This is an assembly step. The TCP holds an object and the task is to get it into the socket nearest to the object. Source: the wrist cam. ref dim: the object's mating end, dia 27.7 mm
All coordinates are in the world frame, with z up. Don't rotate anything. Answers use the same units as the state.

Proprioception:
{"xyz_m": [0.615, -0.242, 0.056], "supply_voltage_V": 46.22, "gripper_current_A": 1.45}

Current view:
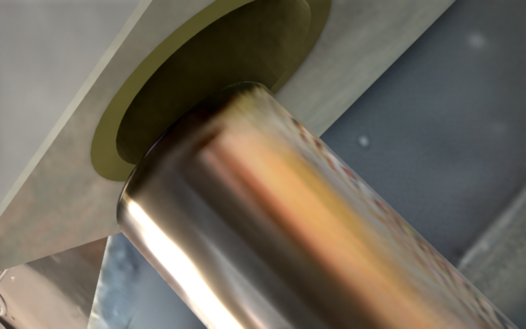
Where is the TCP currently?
[0.615, -0.242, 0.056]
